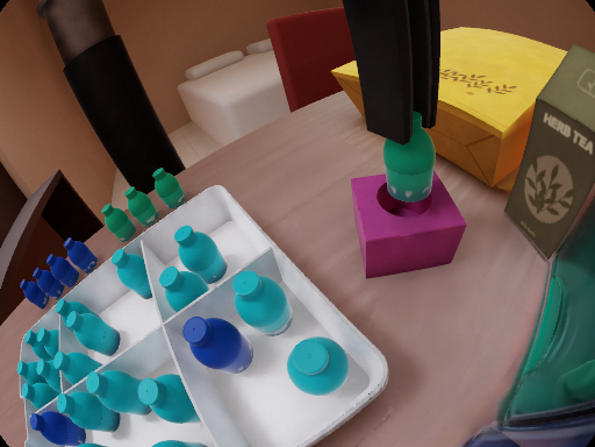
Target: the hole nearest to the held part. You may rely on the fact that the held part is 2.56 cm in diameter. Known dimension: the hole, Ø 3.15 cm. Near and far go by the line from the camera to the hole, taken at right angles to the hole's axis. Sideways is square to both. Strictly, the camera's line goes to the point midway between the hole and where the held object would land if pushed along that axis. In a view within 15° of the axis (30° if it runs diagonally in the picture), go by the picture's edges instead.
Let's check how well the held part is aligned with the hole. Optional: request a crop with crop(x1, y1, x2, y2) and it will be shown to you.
crop(330, 160, 470, 300)
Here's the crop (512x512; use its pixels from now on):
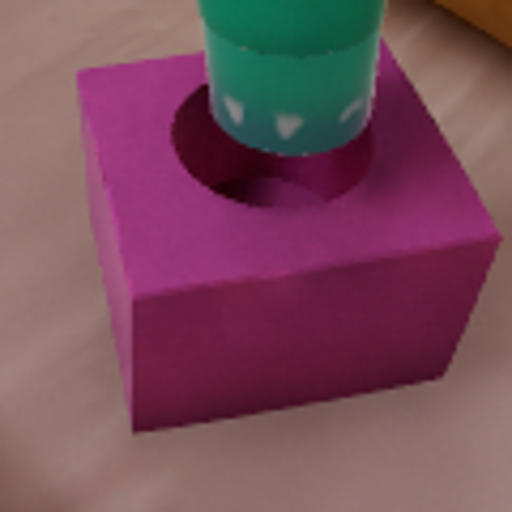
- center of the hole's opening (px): (273, 134)
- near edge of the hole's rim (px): (264, 208)
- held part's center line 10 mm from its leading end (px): (291, 48)
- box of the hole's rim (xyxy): [172, 70, 374, 209]
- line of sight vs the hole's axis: 48 deg
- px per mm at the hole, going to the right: 6.5
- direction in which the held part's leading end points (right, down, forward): [0.26, 0.71, 0.66]
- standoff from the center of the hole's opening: 7.8 mm

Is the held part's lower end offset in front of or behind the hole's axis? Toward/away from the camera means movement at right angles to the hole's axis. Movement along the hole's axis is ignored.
in front

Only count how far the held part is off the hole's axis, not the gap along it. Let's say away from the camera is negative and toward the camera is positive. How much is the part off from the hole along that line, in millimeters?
+2.3 mm

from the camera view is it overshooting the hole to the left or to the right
to the right

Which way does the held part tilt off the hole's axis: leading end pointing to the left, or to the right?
right

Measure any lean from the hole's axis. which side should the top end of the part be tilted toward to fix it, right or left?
right
